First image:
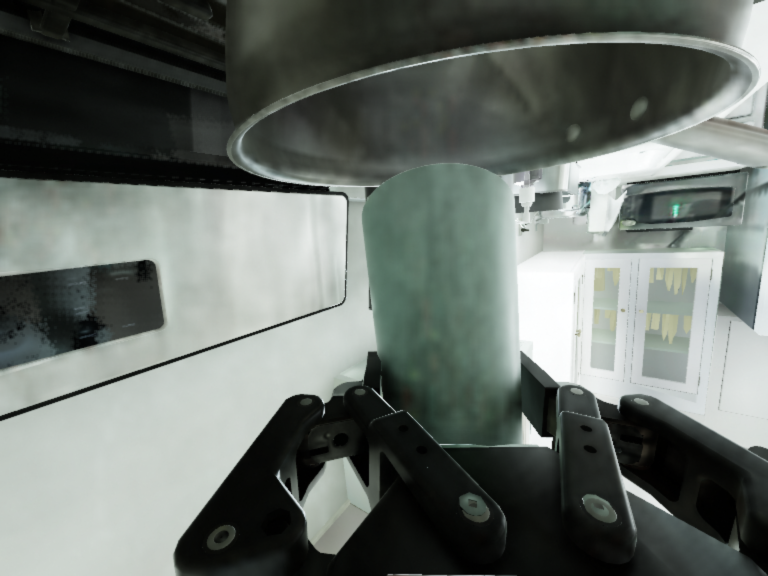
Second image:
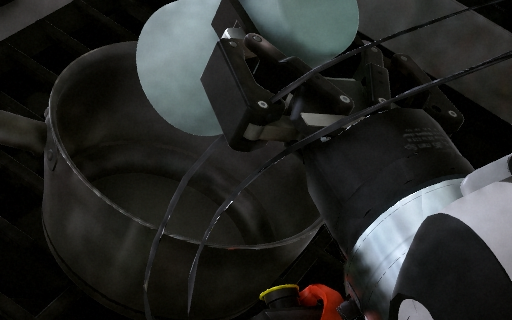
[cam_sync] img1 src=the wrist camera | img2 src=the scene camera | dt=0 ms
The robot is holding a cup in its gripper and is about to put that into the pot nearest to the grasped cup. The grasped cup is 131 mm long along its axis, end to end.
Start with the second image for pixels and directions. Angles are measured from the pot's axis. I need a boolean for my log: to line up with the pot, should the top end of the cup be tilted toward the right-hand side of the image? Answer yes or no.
no

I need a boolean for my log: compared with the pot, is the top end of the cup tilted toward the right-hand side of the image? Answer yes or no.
yes

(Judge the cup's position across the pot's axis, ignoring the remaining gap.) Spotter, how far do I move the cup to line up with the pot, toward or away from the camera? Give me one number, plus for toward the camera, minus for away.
+27 mm

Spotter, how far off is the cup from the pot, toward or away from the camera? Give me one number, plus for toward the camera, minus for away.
-27 mm

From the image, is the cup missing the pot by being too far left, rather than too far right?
Yes

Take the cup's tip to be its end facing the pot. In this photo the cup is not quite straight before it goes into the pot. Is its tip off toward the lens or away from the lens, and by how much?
Away from the lens, 27.9°
